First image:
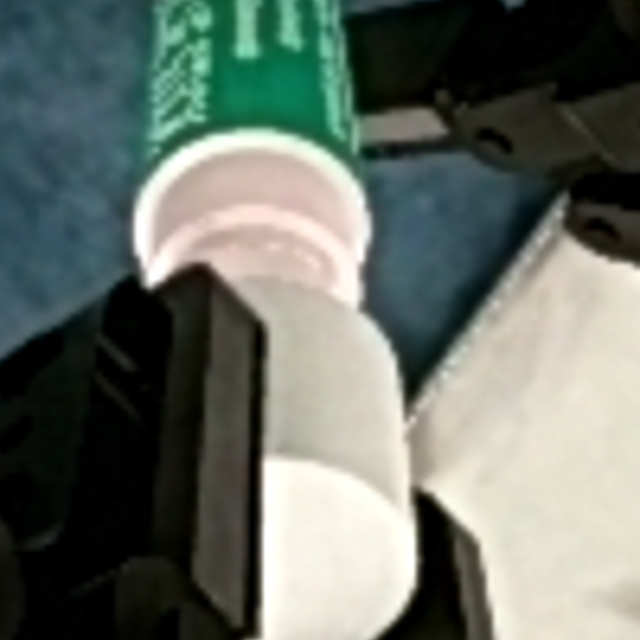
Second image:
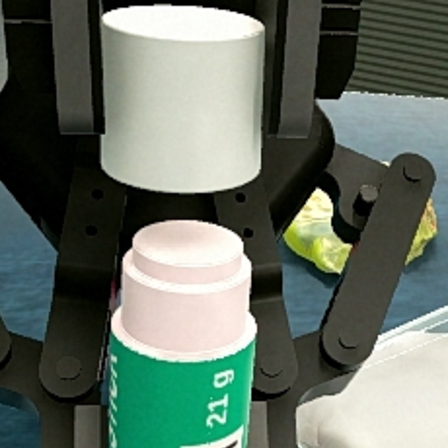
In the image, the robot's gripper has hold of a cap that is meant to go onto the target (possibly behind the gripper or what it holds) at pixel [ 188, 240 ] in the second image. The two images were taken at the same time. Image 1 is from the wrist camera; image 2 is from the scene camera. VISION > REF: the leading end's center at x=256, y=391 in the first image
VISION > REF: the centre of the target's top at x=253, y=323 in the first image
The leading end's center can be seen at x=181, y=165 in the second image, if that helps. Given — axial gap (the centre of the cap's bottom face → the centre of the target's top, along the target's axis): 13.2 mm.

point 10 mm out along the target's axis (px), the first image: x=255, y=386
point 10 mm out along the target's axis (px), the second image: x=191, y=186
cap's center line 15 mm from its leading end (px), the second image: x=183, y=76
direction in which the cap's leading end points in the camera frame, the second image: [-0.08, 0.90, 0.44]
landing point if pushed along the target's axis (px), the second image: x=179, y=237
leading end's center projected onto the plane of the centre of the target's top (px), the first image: x=254, y=307
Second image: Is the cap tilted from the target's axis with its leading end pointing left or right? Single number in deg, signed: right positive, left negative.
1
